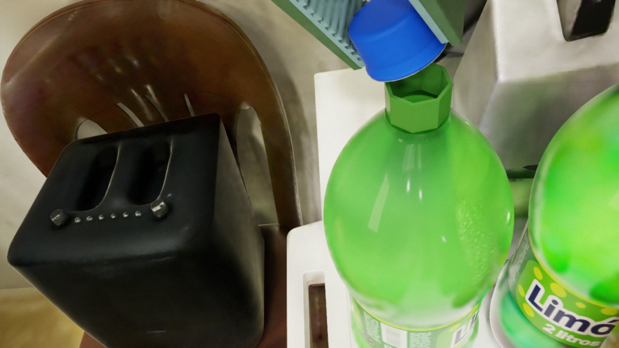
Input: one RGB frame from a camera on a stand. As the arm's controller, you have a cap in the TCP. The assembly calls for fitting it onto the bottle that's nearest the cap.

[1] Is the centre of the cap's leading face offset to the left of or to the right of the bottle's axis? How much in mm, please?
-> 4 mm left

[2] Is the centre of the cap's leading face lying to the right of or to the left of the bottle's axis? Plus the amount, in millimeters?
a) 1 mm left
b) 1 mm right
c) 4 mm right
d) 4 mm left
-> d

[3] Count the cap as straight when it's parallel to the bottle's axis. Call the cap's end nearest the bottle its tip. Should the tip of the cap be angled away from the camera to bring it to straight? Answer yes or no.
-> yes

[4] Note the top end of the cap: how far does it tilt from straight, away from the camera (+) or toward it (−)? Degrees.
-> 6°

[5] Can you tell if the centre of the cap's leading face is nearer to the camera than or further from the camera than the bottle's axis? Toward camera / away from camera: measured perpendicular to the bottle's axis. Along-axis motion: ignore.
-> further

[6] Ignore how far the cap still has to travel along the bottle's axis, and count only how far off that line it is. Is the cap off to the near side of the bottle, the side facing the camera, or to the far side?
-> far

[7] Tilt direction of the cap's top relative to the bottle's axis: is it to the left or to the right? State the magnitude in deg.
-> 23 degrees left

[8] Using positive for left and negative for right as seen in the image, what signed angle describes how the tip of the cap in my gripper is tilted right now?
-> -23°

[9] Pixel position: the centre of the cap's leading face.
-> [406, 51]

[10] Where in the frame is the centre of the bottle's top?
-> [417, 81]

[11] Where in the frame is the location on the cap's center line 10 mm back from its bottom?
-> [394, 29]

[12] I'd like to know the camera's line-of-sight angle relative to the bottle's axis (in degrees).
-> 47

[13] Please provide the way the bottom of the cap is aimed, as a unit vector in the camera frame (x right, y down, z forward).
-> [0.52, 0.62, 0.59]

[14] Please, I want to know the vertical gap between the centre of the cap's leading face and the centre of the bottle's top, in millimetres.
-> 12

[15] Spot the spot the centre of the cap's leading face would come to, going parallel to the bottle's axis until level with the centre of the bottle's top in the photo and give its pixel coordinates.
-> [406, 76]
